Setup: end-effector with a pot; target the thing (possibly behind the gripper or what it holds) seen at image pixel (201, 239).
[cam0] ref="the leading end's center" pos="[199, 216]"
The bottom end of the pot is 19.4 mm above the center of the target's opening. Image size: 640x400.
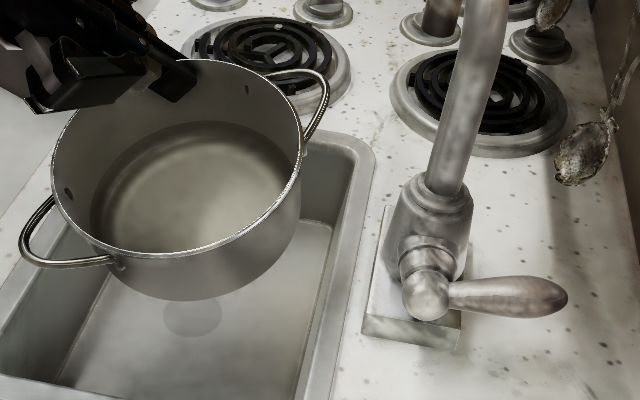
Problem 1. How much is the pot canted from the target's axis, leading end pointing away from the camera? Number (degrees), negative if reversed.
12
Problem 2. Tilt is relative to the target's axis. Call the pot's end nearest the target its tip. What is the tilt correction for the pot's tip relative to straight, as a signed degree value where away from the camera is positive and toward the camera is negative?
-12°
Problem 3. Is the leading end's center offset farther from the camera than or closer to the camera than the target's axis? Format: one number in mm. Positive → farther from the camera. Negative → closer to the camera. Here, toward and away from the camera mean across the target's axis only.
-0.6
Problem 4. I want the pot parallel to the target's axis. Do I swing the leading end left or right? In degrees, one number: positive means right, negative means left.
-10
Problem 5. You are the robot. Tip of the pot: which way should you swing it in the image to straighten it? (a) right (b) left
b
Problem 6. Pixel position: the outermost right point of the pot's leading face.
[290, 204]
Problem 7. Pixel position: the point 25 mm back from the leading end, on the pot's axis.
[191, 190]
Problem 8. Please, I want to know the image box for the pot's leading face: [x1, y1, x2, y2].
[109, 146, 289, 297]
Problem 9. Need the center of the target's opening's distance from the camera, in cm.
45.8 cm
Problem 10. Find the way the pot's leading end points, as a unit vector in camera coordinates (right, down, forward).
[0.06, 0.58, 0.81]
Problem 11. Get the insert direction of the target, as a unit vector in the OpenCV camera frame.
[-0.08, 0.74, 0.66]
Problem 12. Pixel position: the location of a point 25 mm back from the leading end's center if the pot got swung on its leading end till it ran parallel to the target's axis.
[198, 183]
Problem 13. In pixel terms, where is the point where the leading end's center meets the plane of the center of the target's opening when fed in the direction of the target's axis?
[200, 240]
